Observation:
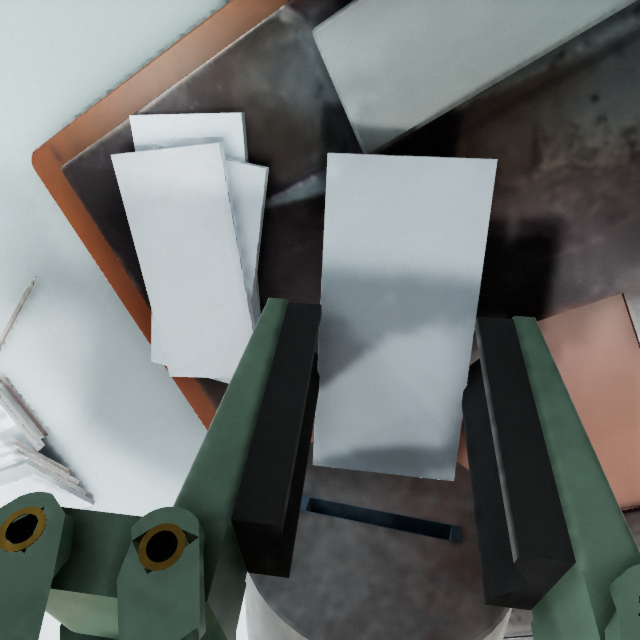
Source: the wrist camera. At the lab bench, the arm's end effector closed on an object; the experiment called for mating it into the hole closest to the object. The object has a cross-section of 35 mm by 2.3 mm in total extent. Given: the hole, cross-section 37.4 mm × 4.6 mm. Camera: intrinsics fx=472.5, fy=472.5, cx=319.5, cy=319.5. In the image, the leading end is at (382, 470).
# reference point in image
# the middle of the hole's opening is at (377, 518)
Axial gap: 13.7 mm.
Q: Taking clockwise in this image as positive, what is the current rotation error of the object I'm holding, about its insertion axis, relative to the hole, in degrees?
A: -6°

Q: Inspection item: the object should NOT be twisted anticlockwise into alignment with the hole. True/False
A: True

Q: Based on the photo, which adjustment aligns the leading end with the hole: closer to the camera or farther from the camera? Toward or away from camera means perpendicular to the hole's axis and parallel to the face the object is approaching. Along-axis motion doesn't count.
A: Closer

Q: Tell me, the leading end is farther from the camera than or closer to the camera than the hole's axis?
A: Farther

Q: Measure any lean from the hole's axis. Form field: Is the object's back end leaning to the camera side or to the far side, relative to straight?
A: The back end leans 10° to the far side.

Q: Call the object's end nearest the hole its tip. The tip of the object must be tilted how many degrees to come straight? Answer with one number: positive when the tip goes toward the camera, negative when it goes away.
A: -10°

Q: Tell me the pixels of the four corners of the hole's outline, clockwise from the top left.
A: (309, 497), (451, 525), (451, 540), (305, 510)

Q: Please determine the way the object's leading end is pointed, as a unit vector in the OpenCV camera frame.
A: [-0.05, 0.97, 0.26]

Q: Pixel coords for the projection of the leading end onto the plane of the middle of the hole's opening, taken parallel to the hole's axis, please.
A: (378, 511)
